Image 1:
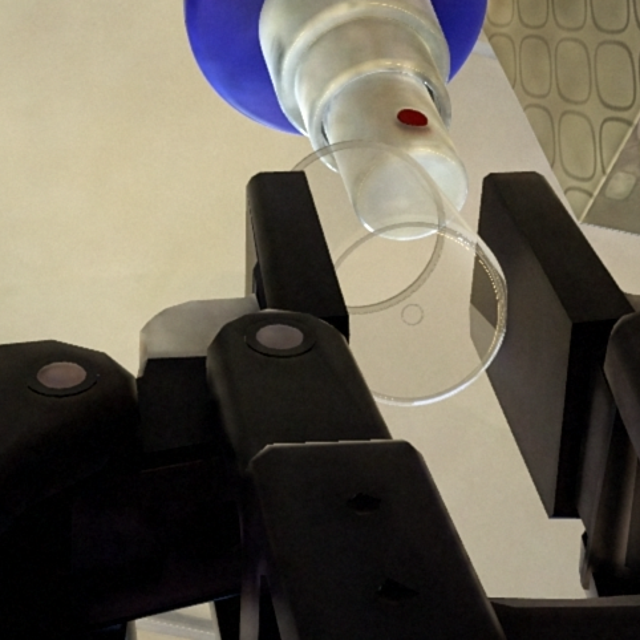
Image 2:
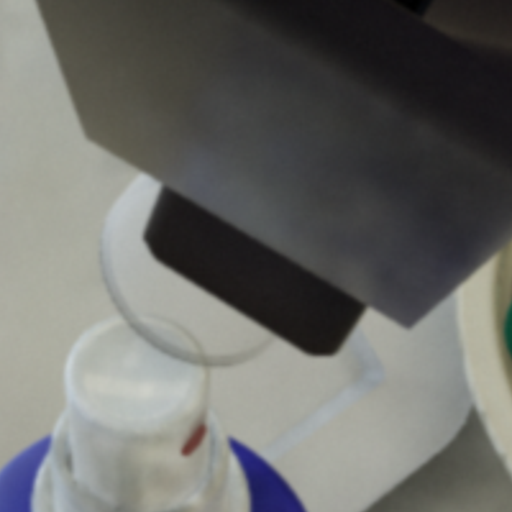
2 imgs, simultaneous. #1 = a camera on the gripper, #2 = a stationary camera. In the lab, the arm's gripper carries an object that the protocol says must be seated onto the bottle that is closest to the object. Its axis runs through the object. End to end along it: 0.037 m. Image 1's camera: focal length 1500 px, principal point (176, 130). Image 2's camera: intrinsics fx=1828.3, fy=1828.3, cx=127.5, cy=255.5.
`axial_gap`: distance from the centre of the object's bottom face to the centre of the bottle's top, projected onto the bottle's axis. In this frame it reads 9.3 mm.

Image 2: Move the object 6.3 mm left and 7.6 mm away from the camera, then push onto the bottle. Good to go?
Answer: Not yet. That move goes the wrong way. Swing the object's rear end 21 deg left and 8 deg away from the camera, pivoting on its leading end. Move the object 6.3 mm left and 7.6 mm toward the camera. Then push it straight on.
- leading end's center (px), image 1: (356, 227)
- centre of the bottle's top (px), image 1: (412, 196)
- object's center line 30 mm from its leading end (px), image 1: (400, 295)
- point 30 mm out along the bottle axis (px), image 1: (468, 342)
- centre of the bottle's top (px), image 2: (137, 370)
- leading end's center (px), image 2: (199, 267)
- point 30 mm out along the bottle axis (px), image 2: (139, 207)
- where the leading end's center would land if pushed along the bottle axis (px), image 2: (196, 314)
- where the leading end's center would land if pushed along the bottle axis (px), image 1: (343, 186)
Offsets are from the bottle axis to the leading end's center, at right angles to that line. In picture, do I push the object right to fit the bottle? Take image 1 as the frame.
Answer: Yes
